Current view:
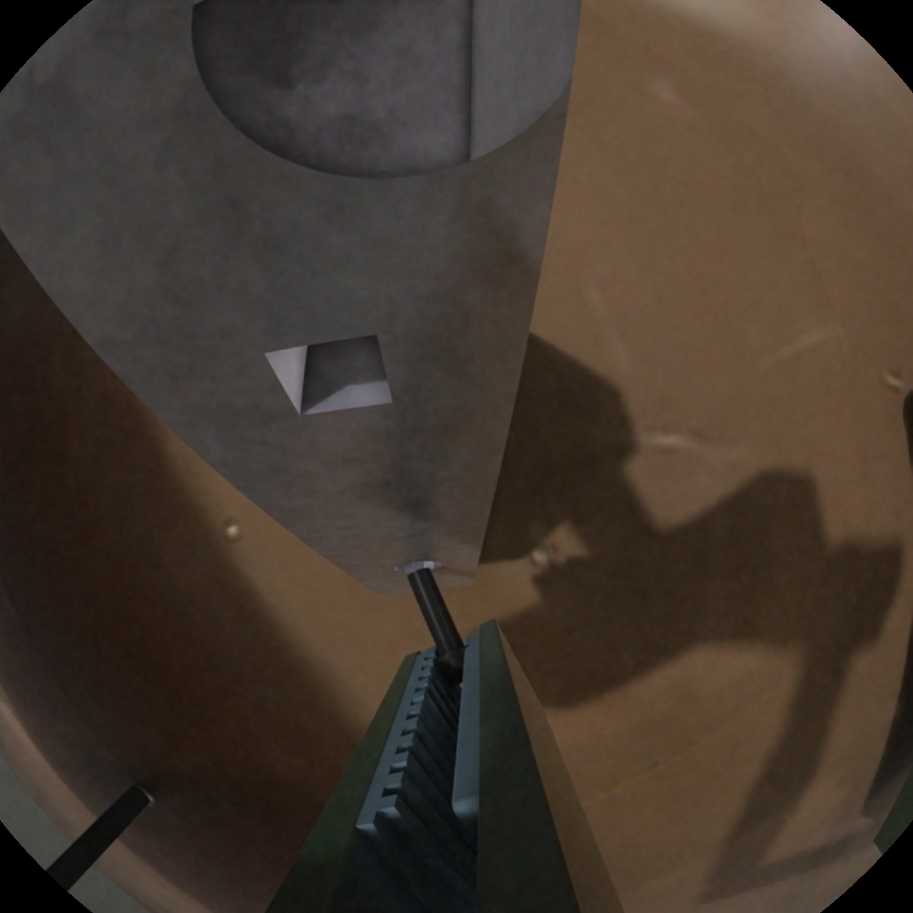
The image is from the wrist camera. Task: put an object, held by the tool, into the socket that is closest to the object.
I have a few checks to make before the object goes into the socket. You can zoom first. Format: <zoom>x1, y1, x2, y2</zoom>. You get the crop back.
<zoom>340, 510, 530, 700</zoom>
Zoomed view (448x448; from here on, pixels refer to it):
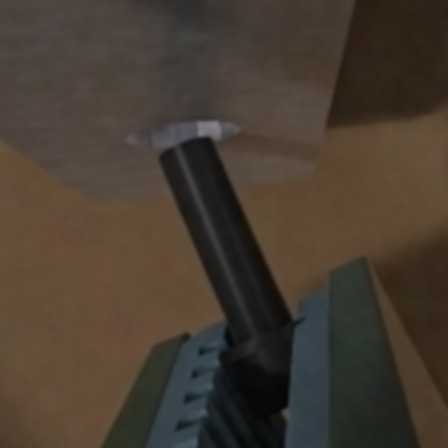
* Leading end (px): (185, 148)
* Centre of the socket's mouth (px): (182, 135)
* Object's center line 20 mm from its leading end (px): (282, 368)
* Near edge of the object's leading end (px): (183, 141)
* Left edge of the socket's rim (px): (125, 140)
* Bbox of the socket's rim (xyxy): [125, 121, 240, 147]
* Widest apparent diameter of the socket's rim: 115 px
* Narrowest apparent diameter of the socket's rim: 23 px
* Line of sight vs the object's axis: 76°
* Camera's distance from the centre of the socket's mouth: 8.3 cm
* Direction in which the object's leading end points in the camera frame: [-0.40, -0.79, 0.46]
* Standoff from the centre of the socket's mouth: 1.6 mm
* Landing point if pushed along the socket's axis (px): (183, 130)
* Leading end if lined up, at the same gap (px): (184, 153)
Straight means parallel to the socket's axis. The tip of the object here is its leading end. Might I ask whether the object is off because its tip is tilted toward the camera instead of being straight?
No
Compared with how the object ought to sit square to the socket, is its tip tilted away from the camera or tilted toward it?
Away from the camera
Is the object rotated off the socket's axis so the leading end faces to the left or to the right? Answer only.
Left
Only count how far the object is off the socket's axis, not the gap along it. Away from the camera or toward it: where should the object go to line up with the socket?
Away from it
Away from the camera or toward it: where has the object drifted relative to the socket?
Toward it
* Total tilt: 17°
